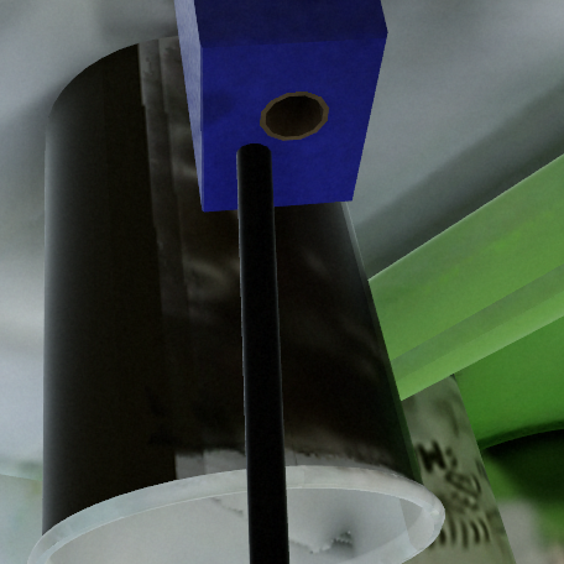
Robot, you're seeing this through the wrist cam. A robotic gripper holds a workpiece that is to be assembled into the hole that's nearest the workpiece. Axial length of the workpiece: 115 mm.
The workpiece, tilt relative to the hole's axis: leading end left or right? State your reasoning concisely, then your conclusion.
Leading end at (254, 154)
30 mm back along its center line: (262, 383)
If it were straight, that would be at (289, 376)
The difference has a component of 28.0 px left
At about 9.06 px/mm, that's 28.0 / 9.06 = 3.1 mm
Its tail end leans asin(3.1 / 30) = 6° that way, so its leading end points right
Answer: right

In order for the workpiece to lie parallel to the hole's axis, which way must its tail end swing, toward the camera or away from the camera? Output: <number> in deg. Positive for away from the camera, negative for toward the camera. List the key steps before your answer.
If it were straight, the workpiece would be seen about 51° from end-on
It's seen about 54° from end-on
Its tail end leans 54 - 51 = 3° away from the camera, so its leading end points toward the camera
Answer: -3

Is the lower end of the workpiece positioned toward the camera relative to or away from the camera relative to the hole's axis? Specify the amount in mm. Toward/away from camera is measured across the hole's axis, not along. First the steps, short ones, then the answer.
Leading end at (254, 154), hole at (294, 116)
Gap along the axis ≈ 10.5 mm
Pushed straight in, it lands at (243, 85)
Its miss has a component of 40.1 px toward the camera
Scale that way ≈ 5.49 px/mm
Offset = 40.1 / 5.49 = 7.3 mm
Answer: toward, 7.3 mm
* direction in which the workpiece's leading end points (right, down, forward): [-0.04, -0.95, 0.32]
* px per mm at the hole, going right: 7.7
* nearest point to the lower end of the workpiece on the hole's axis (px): (306, 182)
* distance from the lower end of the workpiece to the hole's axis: 9.3 mm
